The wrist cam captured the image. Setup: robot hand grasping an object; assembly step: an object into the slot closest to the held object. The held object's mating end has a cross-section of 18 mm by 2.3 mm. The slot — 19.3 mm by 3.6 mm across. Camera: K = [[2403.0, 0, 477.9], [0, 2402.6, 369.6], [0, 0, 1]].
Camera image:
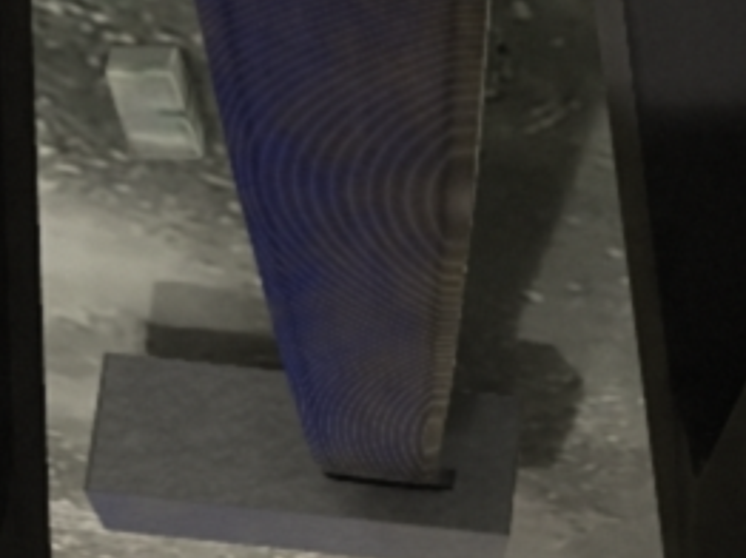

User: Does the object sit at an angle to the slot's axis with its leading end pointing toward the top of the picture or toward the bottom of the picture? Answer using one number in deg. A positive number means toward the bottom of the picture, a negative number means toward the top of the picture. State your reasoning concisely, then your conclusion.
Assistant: Leading end at [374, 467]
50 mm back along its center line: [367, 377]
If it were straight, that would be at [374, 374]
The difference has a component of 2.9 px toward the bottom of the picture
At about 7.92 px/mm, that's 2.9 / 7.92 = 0.4 mm
Its rear end leans asin(0.4 / 50) = 0° that way
So: 0
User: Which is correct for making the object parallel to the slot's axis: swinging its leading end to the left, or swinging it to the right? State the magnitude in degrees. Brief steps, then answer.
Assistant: Leading end at [374, 467]
50 mm back along its center line: [367, 377]
If it were straight, that would be at [374, 374]
The difference has a component of 6.8 px to the left
At about 8.22 px/mm, that's 6.8 / 8.22 = 0.8 mm
Its rear end leans asin(0.8 / 50) = 1° that way, so its leading end points to the right
So: Left, 1°
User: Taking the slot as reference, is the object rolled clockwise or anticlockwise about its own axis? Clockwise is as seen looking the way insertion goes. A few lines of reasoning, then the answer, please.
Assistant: Across its leading end, its midline runs from [314, 458] to [435, 476]
Matched to the slot, that would run from [314, 461] to [435, 474]
So it's rolled about 3° clockwise
So: Clockwise
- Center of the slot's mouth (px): [388, 474]
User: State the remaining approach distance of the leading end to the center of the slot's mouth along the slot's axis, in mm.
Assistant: Can't tell exactly when looking along the axis: probably 0 to 17 mm. A look from the side would settle it.
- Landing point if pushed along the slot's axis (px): [374, 474]
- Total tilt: 1°
